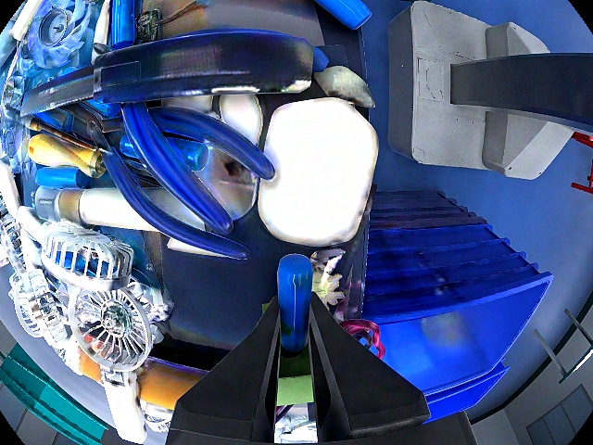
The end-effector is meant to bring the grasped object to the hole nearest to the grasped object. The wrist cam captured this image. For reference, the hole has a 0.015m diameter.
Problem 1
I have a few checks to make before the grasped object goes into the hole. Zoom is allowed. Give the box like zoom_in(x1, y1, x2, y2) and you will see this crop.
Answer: zoom_in(220, 250, 360, 390)
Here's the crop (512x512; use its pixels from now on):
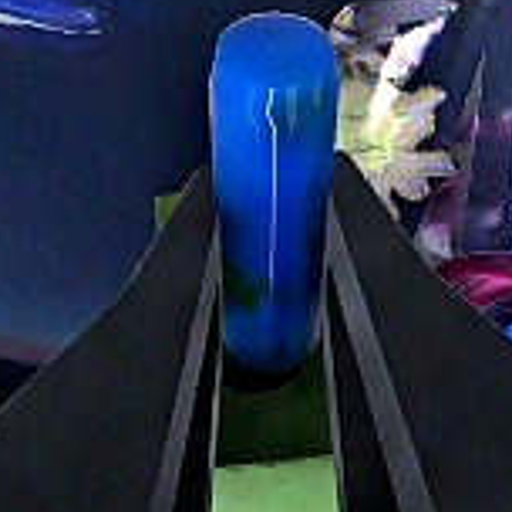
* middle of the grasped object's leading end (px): (270, 335)
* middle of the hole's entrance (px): (253, 352)
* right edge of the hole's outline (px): (304, 351)
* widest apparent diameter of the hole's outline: 101 px
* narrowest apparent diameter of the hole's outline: 79 px
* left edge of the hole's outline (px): (203, 352)
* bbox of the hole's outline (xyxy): [203, 313, 304, 393]
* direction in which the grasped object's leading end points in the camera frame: [-0.01, 0.87, 0.49]
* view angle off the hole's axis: 35°
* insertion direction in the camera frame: [0.00, 0.90, 0.44]
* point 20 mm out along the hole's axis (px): (250, 268)
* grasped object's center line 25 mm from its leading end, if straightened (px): (269, 224)
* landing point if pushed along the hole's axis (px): (270, 341)
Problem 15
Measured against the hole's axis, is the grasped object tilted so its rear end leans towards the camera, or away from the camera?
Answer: towards
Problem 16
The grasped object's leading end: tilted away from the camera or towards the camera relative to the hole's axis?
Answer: away
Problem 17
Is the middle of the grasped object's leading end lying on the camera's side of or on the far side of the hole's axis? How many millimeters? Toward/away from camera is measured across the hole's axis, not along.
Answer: 2 mm to the far side
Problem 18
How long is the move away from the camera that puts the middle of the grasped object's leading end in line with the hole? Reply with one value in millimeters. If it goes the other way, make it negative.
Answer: -2
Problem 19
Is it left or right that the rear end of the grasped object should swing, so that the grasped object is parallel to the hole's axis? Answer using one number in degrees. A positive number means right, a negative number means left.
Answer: -1
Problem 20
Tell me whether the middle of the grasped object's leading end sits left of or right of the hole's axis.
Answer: right
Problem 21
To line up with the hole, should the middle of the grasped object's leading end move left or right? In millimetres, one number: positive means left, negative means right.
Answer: 3
